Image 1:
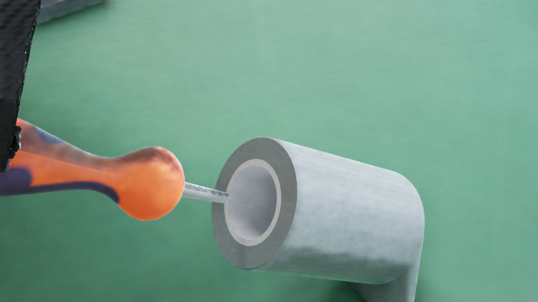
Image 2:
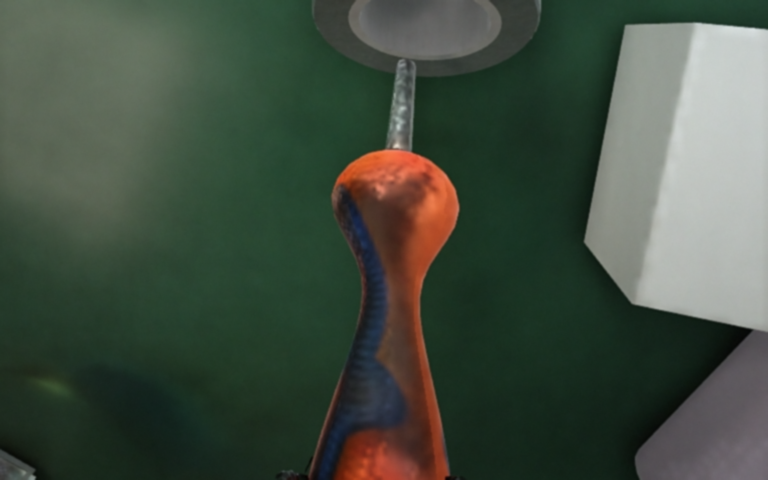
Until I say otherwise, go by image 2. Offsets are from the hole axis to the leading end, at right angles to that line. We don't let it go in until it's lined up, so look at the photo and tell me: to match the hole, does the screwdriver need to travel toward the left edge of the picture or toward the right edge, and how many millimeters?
Toward the right edge, 2.7 mm

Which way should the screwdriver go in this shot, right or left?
It should go right.

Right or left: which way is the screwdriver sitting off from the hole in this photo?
left

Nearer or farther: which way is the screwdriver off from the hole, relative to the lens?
Farther

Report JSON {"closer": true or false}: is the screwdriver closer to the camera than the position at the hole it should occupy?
{"closer": false}
